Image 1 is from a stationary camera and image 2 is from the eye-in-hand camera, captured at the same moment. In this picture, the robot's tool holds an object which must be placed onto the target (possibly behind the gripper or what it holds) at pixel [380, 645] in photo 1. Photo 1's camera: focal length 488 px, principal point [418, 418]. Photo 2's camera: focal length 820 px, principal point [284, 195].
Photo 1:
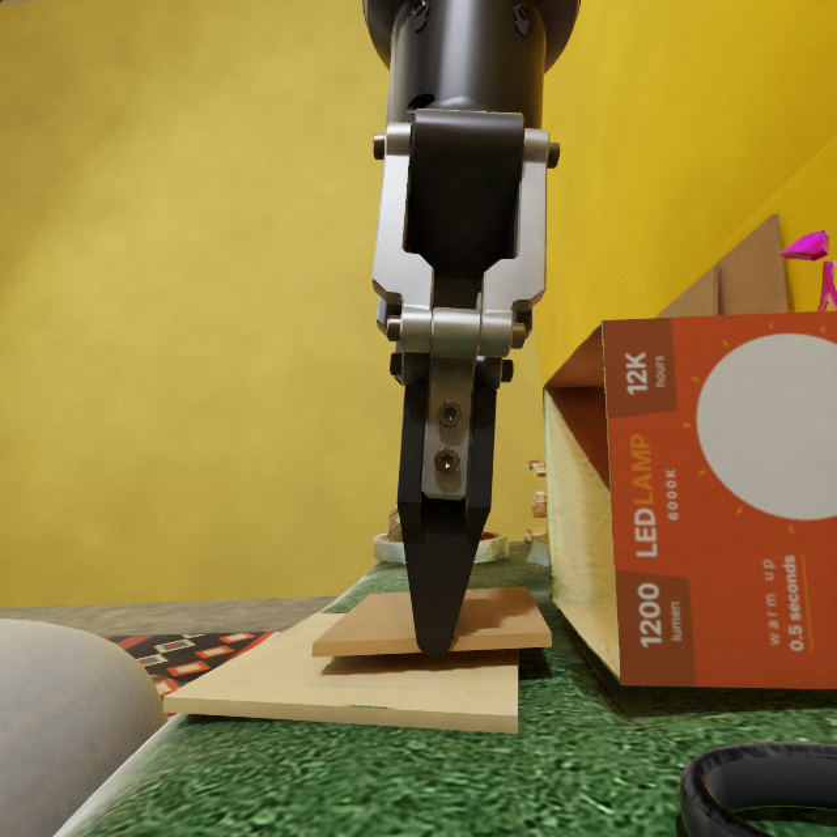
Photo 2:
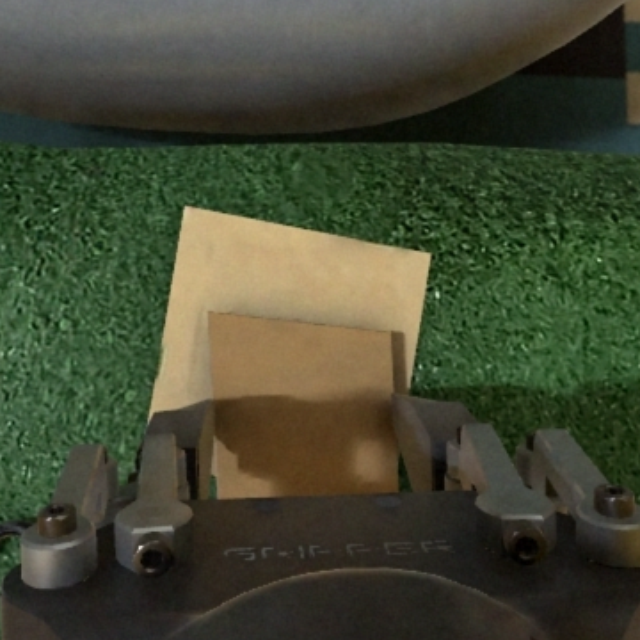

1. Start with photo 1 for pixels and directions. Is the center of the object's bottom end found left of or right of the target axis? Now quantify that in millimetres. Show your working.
Leading end at [438, 622], target at [380, 645]
Gap along the axis ≈ 4.5 mm
Pushed straight on, it lands at [439, 638]
Its miss has a component of 59.9 px right
Scale that way ≈ 3.68 px/mm
Offset = 59.9 / 3.68 = 16.3 mm
=> Right, 16.3 mm
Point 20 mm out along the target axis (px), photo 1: [377, 568]
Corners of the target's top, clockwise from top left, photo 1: [163, 699], [310, 611], [521, 610], [518, 713]
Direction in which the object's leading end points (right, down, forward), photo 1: [0.04, 0.99, -0.14]
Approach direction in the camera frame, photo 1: [0.05, 0.99, -0.14]
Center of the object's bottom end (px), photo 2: [301, 414]
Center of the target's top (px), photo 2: [288, 354]
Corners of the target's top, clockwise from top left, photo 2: [183, 205], [433, 248], [394, 506], [137, 464]
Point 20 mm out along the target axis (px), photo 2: [290, 362]
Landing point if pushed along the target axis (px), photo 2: [300, 411]
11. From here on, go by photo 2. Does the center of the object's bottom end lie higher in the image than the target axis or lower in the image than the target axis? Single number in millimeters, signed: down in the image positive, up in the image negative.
+16.1
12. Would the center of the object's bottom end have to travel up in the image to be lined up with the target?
Yes
